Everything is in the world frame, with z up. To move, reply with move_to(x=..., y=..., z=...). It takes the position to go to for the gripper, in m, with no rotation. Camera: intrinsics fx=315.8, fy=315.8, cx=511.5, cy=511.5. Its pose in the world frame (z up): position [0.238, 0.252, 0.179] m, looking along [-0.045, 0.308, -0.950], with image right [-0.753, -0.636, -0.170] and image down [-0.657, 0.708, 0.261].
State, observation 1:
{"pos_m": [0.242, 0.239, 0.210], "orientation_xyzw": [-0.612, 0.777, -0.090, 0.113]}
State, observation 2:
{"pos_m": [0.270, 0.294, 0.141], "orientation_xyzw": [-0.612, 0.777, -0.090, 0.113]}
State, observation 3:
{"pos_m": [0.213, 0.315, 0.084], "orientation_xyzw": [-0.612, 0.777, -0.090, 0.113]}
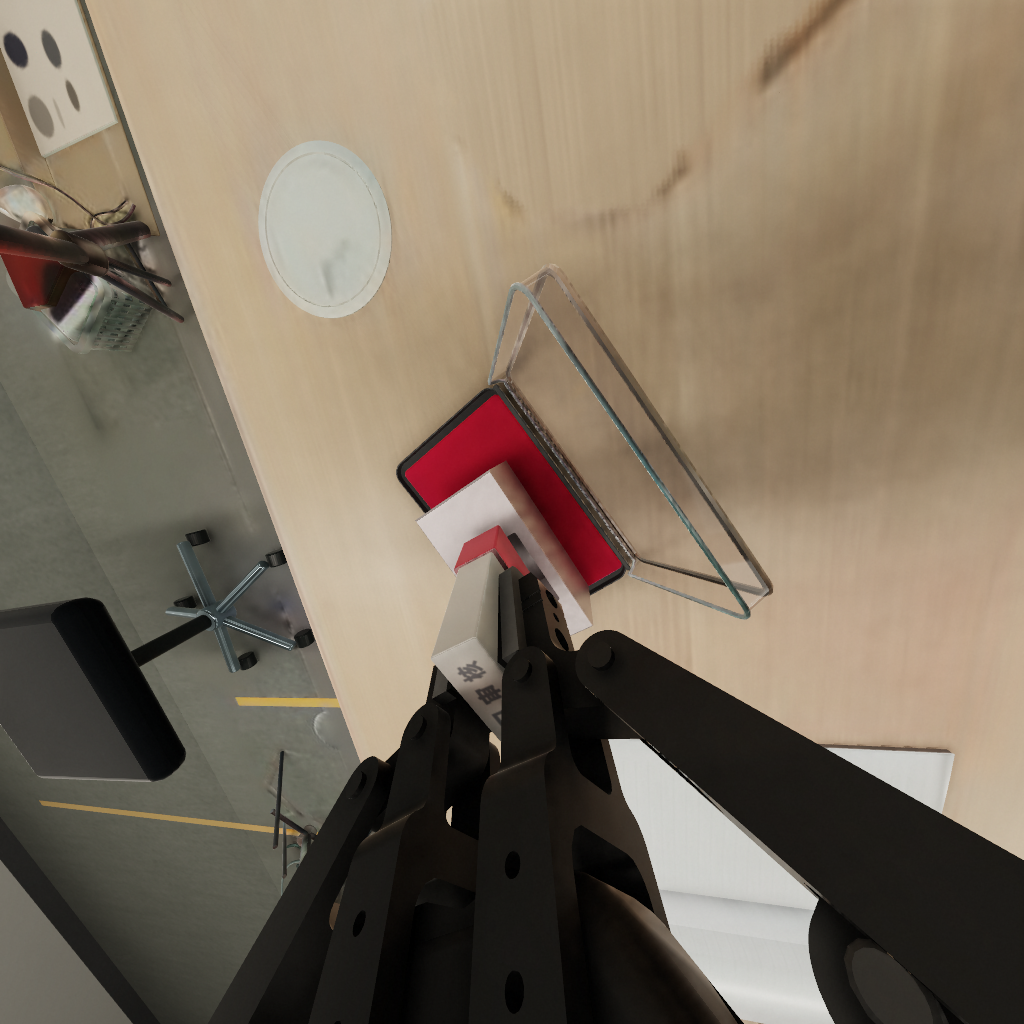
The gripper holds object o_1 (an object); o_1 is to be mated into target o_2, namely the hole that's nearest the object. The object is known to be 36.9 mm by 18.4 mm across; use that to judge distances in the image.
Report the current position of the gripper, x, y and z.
[0.213, 0.315, 0.084]
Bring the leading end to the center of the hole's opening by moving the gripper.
move_to(x=0.204, y=0.315, z=0.079)
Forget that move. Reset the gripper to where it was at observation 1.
move_to(x=0.242, y=0.239, z=0.210)
